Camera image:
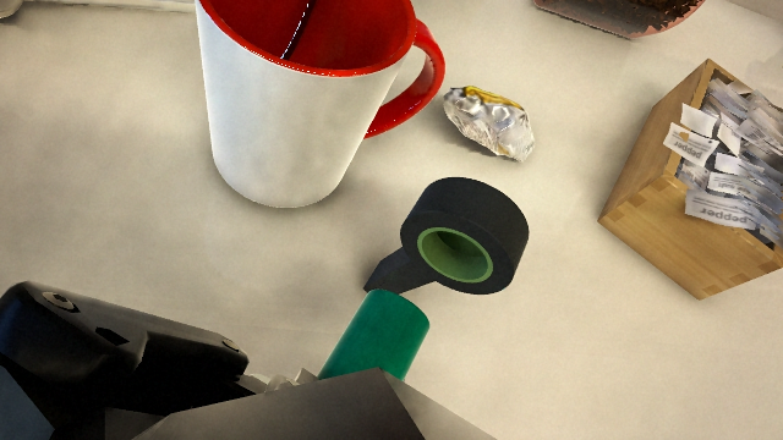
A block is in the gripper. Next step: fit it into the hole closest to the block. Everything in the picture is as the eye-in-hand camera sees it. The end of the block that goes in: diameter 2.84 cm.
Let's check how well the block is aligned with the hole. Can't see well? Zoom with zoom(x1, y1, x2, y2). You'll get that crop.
zoom(330, 140, 550, 360)
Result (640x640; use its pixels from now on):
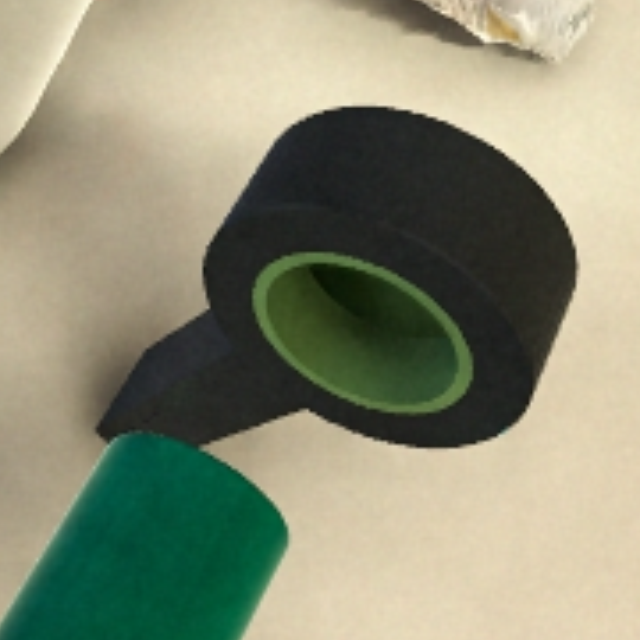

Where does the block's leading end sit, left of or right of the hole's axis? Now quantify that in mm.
Left, 9.3 mm

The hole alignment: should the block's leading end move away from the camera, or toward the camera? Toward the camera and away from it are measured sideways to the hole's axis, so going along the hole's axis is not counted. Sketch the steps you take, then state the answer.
Leading end at [198, 493], hole at [359, 336]
Gap along the axis ≈ 27.9 mm
Pushed straight in, it lands at [281, 344]
Its miss has a component of 43.9 px away from the camera
Scale that way ≈ 3.83 px/mm
Offset = 43.9 / 3.83 = 11.5 mm
So: Toward
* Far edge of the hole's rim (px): [331, 384]
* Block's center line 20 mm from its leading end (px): [128, 618]
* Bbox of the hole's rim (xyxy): [265, 263, 457, 404]
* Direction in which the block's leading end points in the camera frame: [0.47, -0.72, 0.52]
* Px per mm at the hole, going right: 7.1
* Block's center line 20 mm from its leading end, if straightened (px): [130, 616]
